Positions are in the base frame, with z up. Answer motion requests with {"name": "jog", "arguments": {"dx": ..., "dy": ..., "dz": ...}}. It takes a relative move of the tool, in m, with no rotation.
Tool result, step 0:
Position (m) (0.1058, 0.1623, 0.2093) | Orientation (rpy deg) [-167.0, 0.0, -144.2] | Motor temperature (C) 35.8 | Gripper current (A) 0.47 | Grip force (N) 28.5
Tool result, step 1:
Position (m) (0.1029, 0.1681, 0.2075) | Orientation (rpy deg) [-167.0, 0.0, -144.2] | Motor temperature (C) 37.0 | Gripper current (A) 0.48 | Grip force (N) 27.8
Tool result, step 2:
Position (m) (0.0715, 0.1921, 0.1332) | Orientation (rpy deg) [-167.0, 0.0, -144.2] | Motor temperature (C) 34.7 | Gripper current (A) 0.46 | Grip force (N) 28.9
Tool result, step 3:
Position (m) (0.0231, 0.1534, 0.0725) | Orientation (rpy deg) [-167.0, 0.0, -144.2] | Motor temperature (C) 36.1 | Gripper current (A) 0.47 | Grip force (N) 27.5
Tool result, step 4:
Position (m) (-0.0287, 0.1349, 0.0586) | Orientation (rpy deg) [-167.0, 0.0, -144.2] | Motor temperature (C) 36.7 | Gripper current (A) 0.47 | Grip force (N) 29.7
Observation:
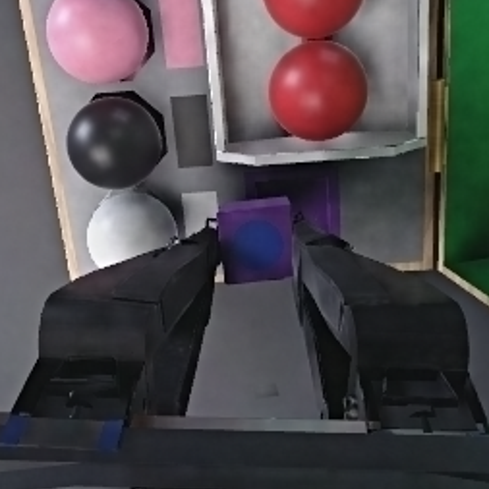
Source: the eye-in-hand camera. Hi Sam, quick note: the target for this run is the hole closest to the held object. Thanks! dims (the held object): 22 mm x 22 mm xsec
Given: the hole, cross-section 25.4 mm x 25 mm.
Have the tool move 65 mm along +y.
{"name": "jog", "arguments": {"dx": 0.0000, "dy": 0.0650, "dz": 0.0000}}
